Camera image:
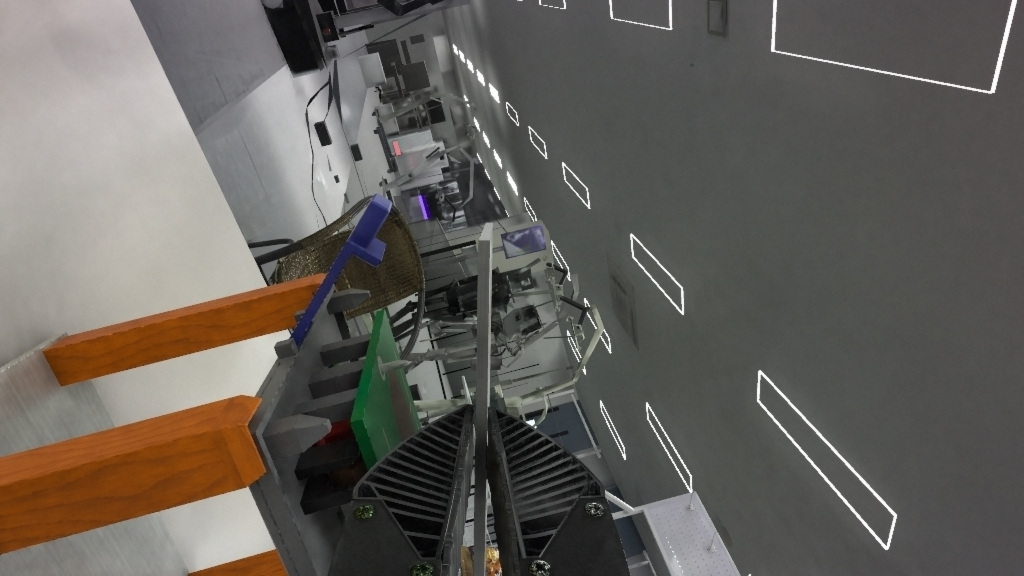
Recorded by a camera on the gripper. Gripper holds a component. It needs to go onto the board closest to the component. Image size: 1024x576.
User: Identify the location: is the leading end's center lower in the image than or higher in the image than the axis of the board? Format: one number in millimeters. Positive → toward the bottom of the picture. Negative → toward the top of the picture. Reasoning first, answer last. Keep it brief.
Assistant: Leading end at (480, 393), board at (420, 486)
Gap along the axis ≈ 34.1 mm
Pushed straight on, it lands at (403, 414)
Its miss has a component of 74.2 px toward the top of the picture
Scale that way ≈ 2.41 px/mm
Offset = 74.2 / 2.41 = 30.8 mm
Answer: -30.8

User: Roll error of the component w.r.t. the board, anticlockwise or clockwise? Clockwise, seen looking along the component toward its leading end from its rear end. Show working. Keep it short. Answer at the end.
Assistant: Across its leading end, its midline runs from (477, 543) to (482, 229)
Matched to the board, that would run from (478, 527) to (482, 232)
So it's rolled about 9° clockwise
Answer: Clockwise

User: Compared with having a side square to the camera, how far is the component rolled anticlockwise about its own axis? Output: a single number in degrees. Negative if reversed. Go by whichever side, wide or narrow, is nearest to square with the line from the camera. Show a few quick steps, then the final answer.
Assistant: Across its leading end, its midline runs from (477, 543) to (482, 229)
Square to the camera, that would run from (476, 569) to (483, 235)
So it's rolled about 19° anticlockwise
Answer: 19

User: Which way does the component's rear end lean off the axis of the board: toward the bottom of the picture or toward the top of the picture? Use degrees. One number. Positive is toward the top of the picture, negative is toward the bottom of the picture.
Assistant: -16

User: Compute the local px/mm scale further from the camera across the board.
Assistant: 0.4

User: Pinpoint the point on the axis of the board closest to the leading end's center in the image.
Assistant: (498, 464)
